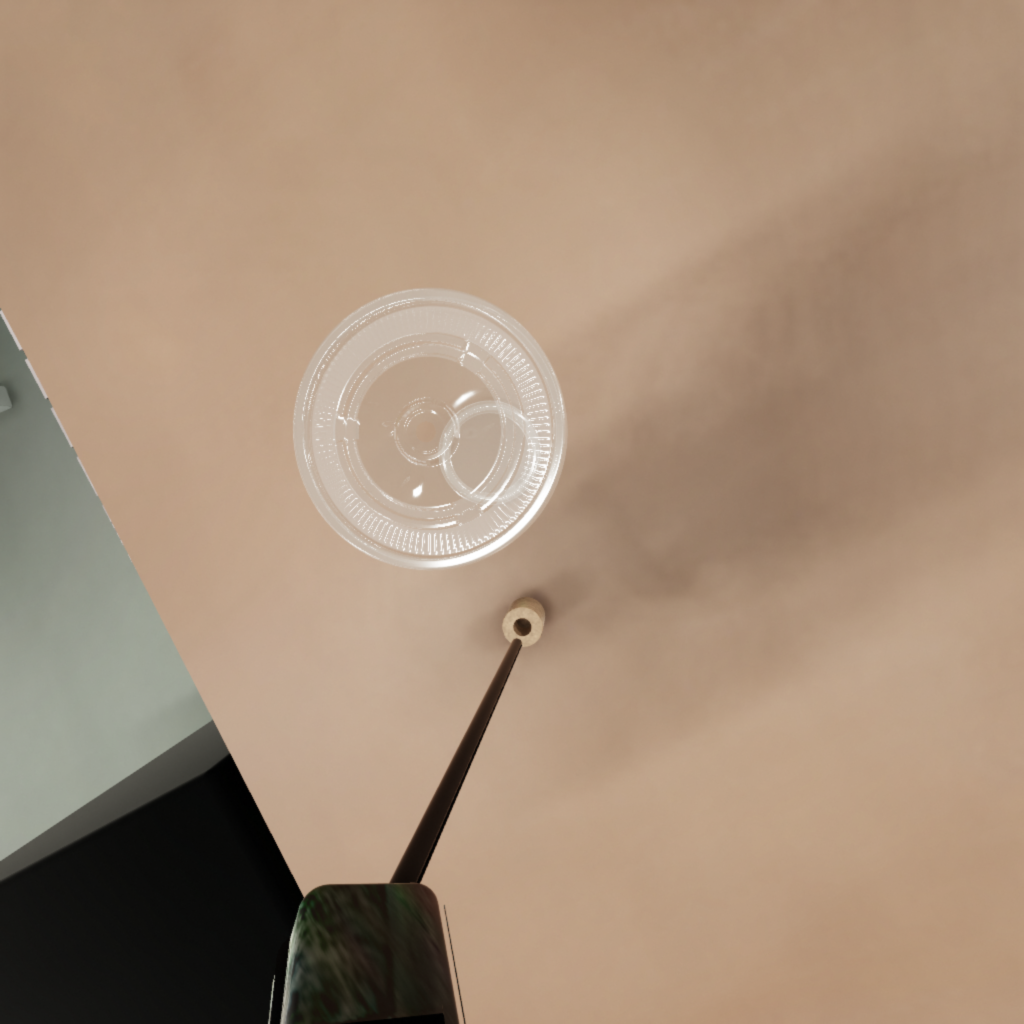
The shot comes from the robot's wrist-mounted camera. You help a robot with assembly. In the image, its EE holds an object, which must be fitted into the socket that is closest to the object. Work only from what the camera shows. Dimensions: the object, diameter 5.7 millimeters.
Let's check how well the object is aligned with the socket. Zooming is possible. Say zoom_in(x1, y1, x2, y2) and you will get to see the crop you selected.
zoom_in(460, 570, 560, 670)
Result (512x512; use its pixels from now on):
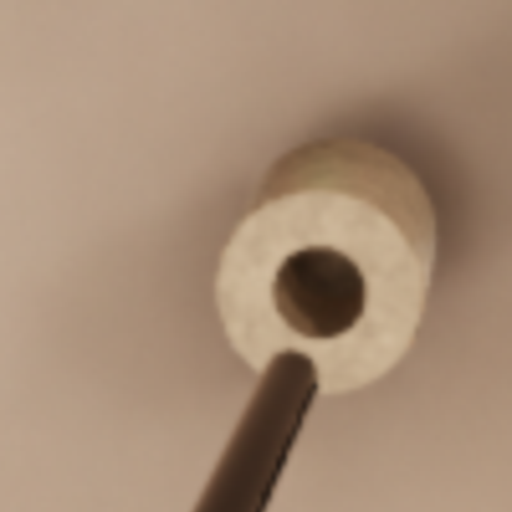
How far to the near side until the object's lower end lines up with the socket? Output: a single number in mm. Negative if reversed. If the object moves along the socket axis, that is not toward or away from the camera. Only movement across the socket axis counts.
-1.7
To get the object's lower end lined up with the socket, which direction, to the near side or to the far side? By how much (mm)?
far side, 1.7 mm
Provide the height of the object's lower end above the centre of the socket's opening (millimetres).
35.5 mm
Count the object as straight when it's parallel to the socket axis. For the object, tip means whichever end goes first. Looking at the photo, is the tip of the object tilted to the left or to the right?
To the right.
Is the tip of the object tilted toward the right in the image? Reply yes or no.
yes
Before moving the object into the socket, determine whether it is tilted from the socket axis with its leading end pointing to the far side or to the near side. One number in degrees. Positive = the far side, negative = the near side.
1
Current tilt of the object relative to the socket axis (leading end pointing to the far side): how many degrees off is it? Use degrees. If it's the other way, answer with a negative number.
1
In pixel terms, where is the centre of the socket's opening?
x=319, y=292
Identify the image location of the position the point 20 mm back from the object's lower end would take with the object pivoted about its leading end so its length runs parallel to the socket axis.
x=268, y=445
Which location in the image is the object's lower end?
x=291, y=377
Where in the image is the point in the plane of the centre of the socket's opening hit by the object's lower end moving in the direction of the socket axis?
x=324, y=279
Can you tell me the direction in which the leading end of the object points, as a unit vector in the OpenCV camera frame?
[0.15, -0.04, 0.99]
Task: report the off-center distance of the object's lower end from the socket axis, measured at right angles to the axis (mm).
1.7 mm
